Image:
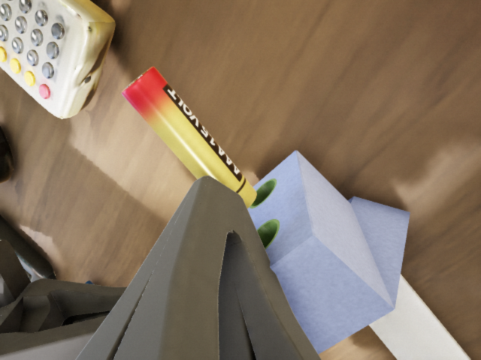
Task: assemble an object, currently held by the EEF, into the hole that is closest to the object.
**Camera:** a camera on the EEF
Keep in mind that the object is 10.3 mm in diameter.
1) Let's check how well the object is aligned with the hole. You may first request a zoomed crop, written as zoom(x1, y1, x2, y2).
zoom(130, 90, 320, 280)
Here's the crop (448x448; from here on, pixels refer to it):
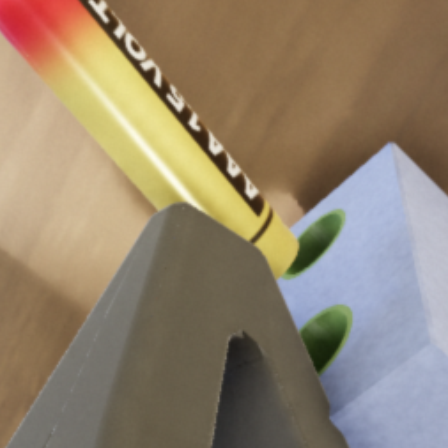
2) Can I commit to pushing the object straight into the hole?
No. Tilt the object's rear end 7.2 degrees toward the bottom of the picture and 7.7 degrees further from the camera, pivoting on its leading end. Shift the object 4 mm toward the bottom of the picture and 5 mm nearer to the camera. Then slide it straight in.
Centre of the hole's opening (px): [311, 349]
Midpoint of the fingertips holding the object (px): [209, 227]
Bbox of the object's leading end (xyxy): [235, 241, 304, 303]
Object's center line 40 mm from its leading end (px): [44, 7]
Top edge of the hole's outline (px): [343, 311]
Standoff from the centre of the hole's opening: 8 mm
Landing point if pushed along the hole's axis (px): [317, 314]
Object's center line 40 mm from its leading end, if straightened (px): [8, 41]
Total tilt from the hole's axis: 10.5 degrees
